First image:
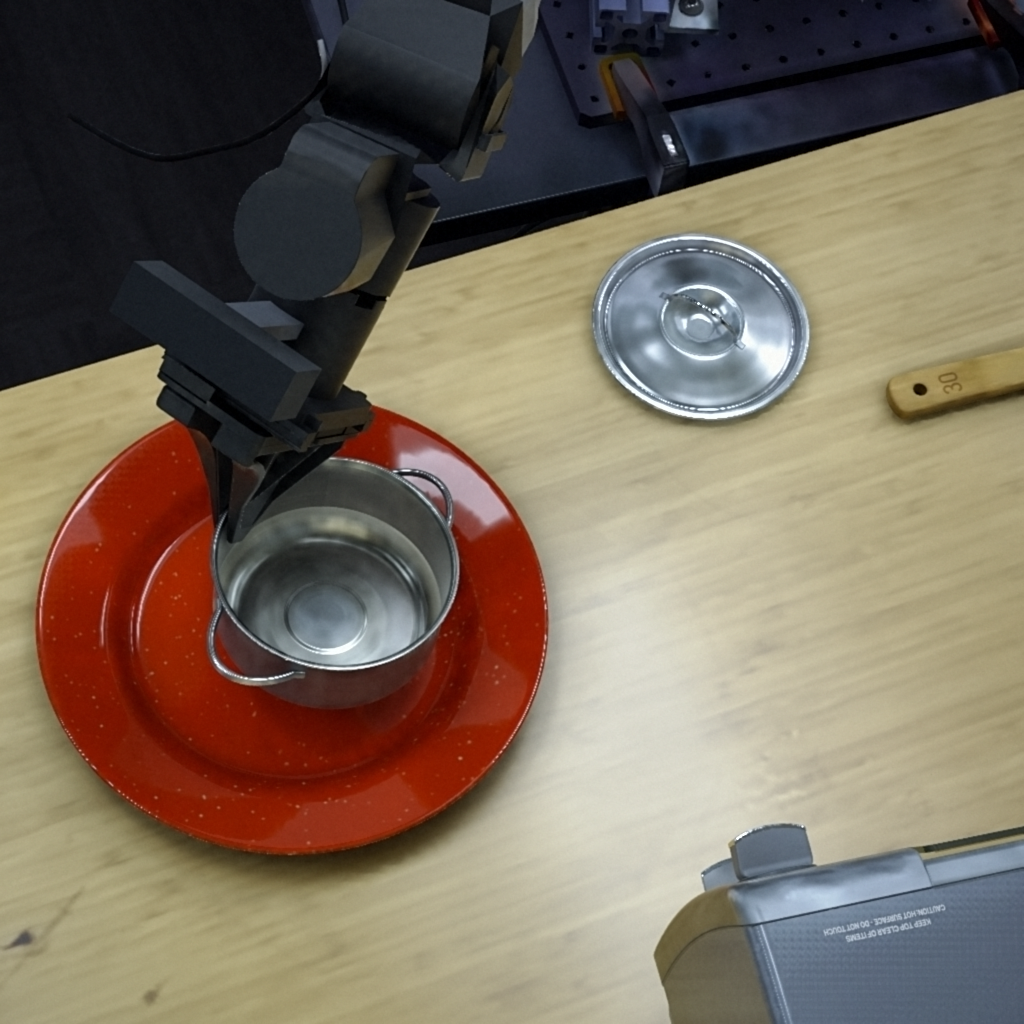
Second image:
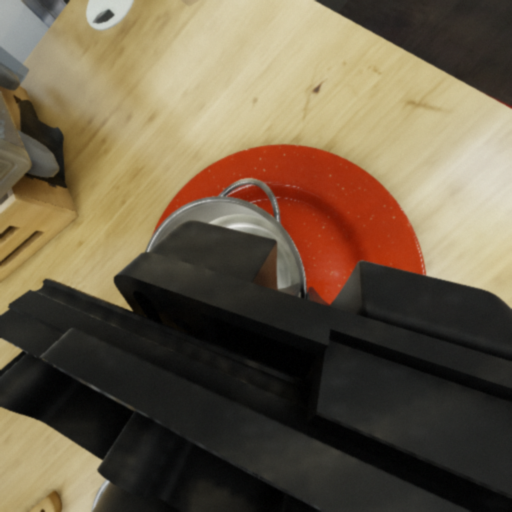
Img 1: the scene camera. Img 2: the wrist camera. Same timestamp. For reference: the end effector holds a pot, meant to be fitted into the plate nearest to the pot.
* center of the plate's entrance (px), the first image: (293, 610)
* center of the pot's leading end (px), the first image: (325, 617)
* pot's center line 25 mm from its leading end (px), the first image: (330, 592)
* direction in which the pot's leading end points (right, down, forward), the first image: [-0.15, 0.54, 0.83]
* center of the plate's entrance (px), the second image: (261, 279)
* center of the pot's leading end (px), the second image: (241, 279)
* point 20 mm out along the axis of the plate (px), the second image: (256, 279)
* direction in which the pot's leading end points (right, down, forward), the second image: [0.29, 0.01, 0.96]
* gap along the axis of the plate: 5.0 mm
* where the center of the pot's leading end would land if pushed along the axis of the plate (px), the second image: (243, 279)
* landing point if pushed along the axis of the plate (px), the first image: (325, 621)

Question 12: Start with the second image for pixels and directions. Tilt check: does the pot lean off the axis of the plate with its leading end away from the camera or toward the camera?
toward

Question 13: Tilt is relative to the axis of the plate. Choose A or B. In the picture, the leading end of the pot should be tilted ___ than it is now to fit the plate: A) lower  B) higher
A

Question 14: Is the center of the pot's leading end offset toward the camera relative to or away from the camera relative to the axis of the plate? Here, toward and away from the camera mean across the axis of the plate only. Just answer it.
away

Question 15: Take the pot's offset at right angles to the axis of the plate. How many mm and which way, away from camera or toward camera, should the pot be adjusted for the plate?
17.2 mm toward the camera.

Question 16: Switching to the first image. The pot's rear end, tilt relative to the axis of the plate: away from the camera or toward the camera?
away

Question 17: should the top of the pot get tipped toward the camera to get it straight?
yes
